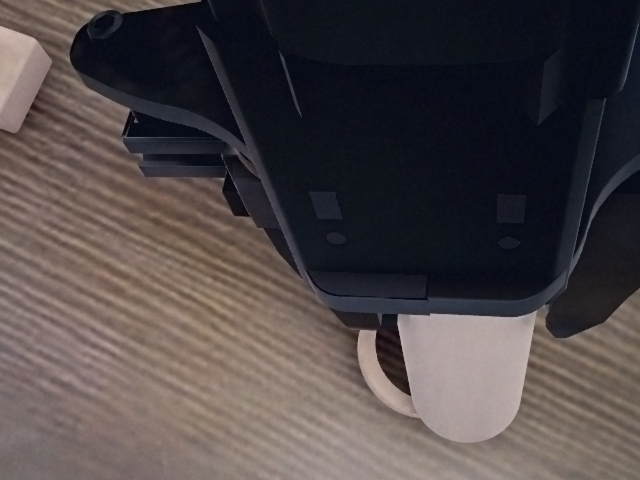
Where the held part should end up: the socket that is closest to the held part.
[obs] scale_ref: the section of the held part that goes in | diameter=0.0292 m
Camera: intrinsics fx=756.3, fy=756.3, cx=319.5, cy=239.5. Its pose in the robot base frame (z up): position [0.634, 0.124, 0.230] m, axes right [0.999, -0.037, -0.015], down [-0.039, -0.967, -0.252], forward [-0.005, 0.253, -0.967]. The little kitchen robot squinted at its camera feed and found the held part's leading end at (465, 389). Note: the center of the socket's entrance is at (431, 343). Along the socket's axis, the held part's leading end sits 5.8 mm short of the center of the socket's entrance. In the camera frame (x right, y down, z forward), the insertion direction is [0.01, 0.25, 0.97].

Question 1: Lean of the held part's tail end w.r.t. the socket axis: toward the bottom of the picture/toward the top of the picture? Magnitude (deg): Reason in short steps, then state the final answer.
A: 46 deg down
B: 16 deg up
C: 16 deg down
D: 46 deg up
Leading end at (465, 389)
30 mm back along its center line: (464, 346)
If it were straight, that would be at (487, 381)
The difference has a component of 35.8 px toward the top of the picture
At about 4.31 px/mm, that's 35.8 / 4.31 = 8.3 mm
Its tail end leans asin(8.3 / 30) = 16° that way, so its leading end points toward the bottom of the picture
Answer: B
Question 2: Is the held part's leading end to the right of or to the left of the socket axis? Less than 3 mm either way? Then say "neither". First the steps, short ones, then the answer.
Leading end at (465, 389), socket at (431, 343)
Gap along the axis ≈ 5.8 mm
Pushed straight in, it lands at (461, 390)
Its miss has a component of 28.4 px right
Scale that way ≈ 3.58 px/mm
Offset = 28.4 / 3.58 = 7.9 mm
Answer: Right
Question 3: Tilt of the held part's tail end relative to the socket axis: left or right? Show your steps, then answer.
Leading end at (465, 389)
30 mm back along its center line: (464, 346)
If it were straight, that would be at (487, 381)
The difference has a component of 19.5 px left
At about 4.28 px/mm, that's 19.5 / 4.28 = 4.6 mm
Its tail end leans asin(4.6 / 30) = 9° that way, so its leading end points right
Answer: Left
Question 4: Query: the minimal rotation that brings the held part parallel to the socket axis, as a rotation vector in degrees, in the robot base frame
[16, 8, 0]
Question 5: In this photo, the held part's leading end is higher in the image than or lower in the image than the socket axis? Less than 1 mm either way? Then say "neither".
Lower
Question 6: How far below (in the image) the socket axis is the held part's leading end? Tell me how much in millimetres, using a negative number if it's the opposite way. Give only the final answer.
13.1
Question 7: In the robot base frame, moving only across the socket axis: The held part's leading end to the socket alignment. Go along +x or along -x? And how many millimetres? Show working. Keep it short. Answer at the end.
Move right ≈ -7.9 mm, along [1.00, -0.04, 0.00]
Move toward the bottom of the picture ≈ -13.1 mm, along [-0.04, -1.00, 0.00]
x: -7.9 × 1.0 + -13.1 × -0.04 = -7.4 mm
Answer: -x, 7.4 mm
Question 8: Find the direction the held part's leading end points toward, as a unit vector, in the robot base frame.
[0.14, -0.28, -0.95]
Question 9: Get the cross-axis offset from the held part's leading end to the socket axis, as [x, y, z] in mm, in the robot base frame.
[-7.4, 13.3, 0.0]
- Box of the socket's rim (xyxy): [375, 288, 487, 400]
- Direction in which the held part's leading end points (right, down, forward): [0.17, 0.51, 0.85]
